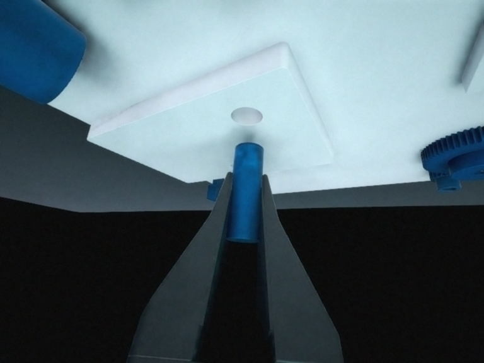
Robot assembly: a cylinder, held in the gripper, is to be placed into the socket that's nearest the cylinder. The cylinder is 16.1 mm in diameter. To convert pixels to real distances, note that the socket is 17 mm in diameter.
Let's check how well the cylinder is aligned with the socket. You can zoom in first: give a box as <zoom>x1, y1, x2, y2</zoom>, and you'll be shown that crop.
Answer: <zoom>150, 60, 380, 290</zoom>
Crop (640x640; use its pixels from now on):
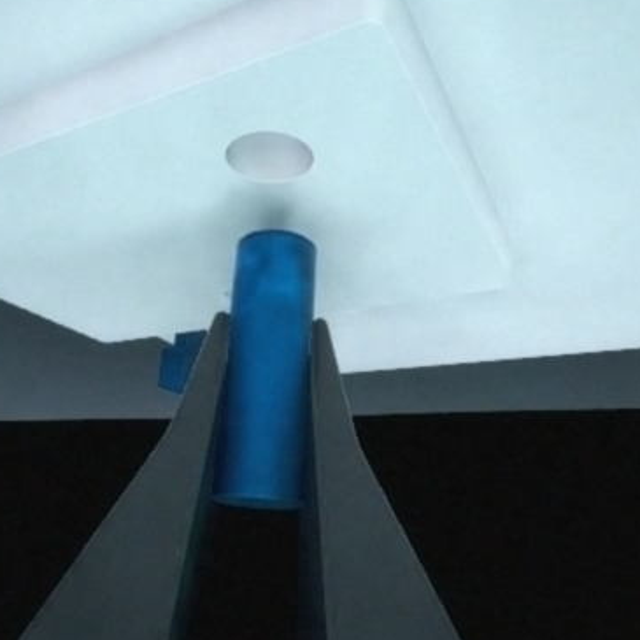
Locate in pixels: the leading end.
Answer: [276, 248]
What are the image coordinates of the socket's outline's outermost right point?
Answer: [313, 161]
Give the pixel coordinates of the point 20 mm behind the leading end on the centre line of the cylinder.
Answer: [269, 342]
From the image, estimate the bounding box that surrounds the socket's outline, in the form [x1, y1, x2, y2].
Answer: [225, 132, 313, 182]
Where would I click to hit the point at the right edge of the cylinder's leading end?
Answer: [317, 251]
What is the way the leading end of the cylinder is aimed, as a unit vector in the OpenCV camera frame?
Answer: [0.08, -0.93, 0.35]
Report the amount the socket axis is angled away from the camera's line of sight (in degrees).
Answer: 57
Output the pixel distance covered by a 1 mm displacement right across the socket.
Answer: 5.1
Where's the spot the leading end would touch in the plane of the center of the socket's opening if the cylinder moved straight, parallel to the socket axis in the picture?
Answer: [281, 179]
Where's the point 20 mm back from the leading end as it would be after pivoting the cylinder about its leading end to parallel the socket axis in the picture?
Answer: [270, 344]
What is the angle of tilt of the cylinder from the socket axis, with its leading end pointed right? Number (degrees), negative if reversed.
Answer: +1
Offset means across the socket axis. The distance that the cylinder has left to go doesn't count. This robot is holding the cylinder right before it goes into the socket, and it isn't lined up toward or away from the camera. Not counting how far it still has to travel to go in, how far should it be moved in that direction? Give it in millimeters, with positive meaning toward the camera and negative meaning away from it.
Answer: +7.2 mm
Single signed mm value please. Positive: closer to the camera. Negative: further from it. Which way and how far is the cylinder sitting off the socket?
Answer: -7.2
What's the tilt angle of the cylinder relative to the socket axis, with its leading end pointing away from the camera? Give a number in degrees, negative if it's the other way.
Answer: +3
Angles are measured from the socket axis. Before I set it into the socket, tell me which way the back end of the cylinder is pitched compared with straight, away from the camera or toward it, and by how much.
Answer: Toward the camera by 3°
